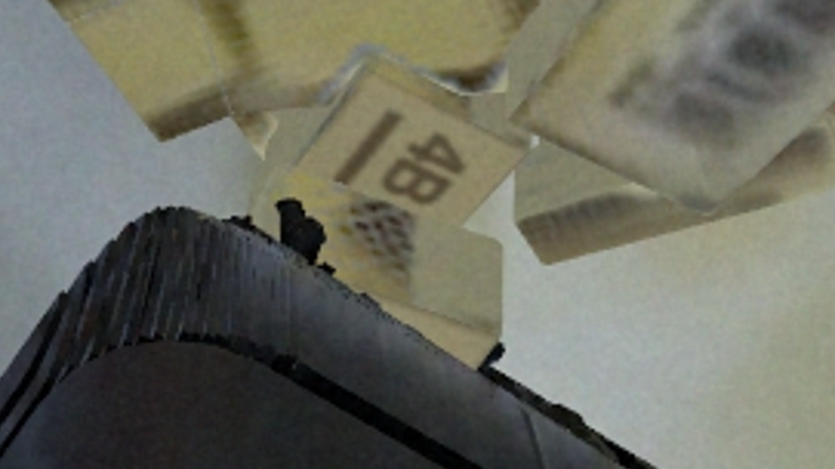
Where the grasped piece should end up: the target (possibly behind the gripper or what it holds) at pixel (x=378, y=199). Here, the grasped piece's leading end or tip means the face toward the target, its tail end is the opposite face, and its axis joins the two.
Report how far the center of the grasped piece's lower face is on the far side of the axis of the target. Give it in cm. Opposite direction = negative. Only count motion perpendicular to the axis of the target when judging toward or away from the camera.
-0.02

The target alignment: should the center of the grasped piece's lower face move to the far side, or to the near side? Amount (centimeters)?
0.02 cm to the far side

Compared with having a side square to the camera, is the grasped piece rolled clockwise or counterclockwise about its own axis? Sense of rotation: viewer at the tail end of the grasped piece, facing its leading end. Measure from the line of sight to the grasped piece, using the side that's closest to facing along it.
clockwise

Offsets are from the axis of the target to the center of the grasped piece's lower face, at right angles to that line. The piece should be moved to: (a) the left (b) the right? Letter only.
b

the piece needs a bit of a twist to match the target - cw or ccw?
cw

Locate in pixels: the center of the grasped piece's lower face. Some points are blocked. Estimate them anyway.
(324, 310)

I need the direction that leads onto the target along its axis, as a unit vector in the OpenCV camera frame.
[0.14, -0.70, 0.70]

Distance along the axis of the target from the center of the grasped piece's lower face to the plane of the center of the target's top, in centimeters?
1.55 cm

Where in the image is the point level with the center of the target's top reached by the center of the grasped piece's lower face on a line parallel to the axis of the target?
(342, 193)

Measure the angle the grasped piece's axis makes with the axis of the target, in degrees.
0.8
